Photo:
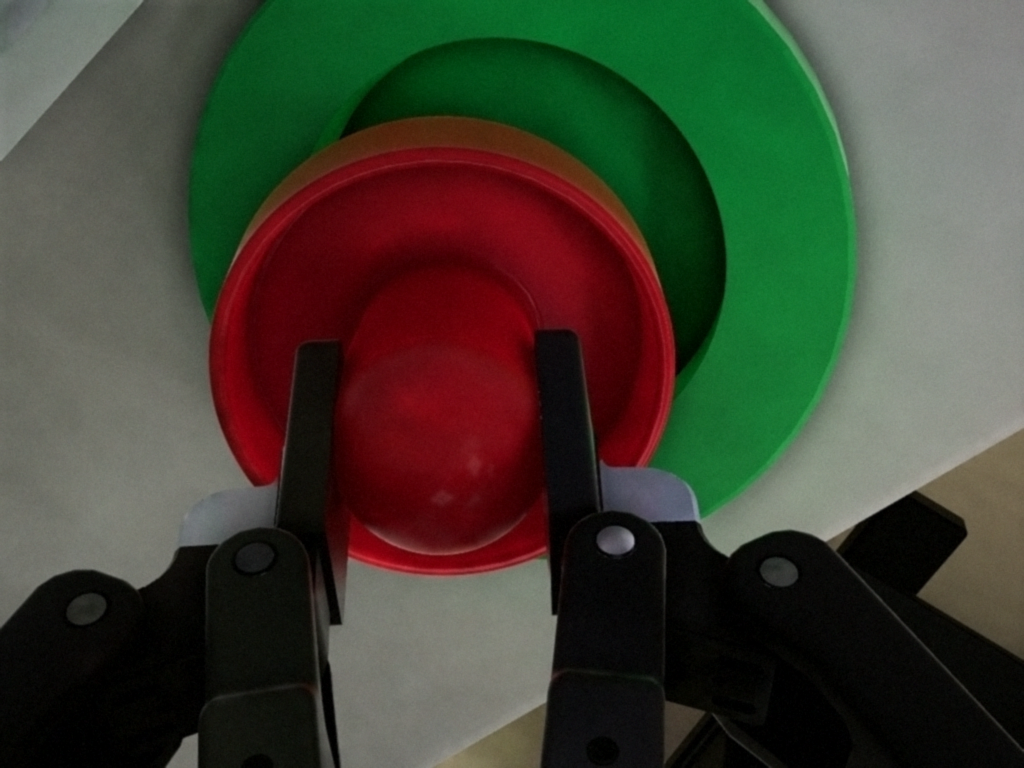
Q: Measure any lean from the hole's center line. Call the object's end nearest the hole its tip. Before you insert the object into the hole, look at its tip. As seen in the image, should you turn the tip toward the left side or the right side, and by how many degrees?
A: The right side, 14.7 degrees

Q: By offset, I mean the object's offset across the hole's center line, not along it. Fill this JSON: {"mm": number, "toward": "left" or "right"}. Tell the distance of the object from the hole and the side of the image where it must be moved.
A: {"mm": 7.8, "toward": "right"}

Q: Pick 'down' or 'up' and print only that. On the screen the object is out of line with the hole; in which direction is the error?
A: down

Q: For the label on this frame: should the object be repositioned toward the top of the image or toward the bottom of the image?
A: Top

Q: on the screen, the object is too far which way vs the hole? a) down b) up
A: a
